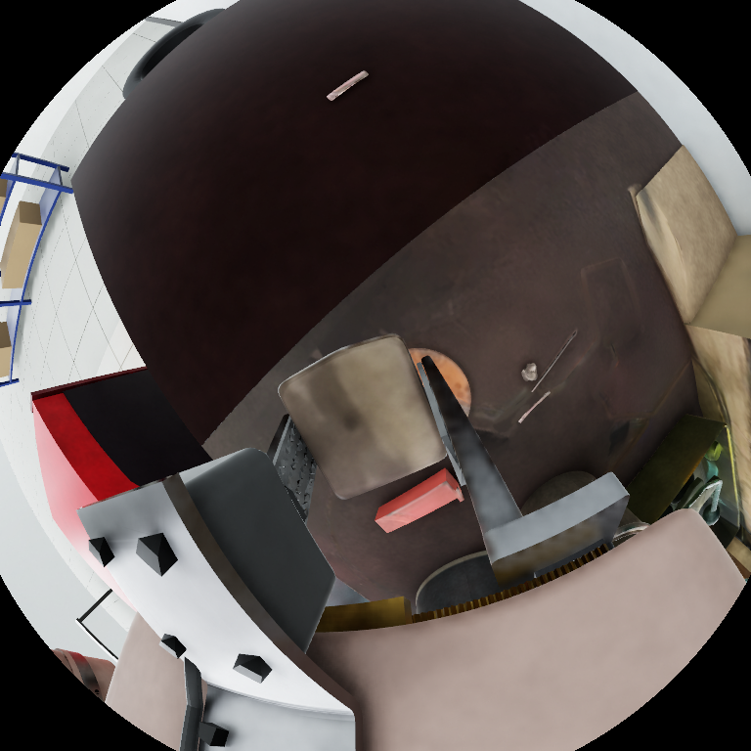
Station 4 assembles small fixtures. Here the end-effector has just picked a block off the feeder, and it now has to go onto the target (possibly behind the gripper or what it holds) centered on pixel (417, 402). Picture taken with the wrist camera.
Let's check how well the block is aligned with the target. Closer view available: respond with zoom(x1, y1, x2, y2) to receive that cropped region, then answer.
zoom(190, 170, 550, 530)
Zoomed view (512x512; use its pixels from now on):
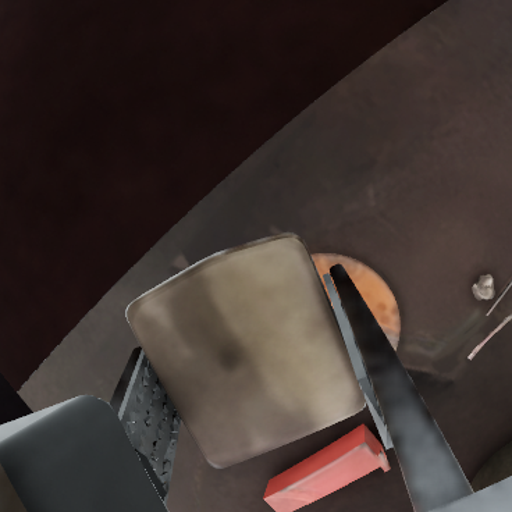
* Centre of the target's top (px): (324, 329)
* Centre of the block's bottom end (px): (249, 346)
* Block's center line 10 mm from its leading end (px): (245, 357)
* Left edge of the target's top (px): (247, 327)
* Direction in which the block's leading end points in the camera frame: [0.11, -0.18, 0.98]
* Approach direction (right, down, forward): [0.11, -0.18, 0.98]
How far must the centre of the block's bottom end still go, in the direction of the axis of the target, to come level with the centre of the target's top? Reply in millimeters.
Hard to tell from this far: about 105 to 131 mm. A closer look would help.
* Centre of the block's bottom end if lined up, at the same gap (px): (332, 419)
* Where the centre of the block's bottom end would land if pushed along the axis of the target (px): (278, 287)
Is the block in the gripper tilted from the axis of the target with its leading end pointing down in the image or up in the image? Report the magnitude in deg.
0 deg
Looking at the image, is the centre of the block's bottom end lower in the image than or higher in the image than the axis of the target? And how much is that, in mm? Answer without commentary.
Higher, 25.0 mm
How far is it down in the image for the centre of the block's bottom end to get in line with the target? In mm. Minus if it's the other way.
+25.0
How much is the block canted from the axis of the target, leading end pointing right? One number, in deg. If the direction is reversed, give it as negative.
0
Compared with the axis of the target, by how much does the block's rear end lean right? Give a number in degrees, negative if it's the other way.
0
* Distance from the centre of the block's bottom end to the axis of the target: 37.4 mm
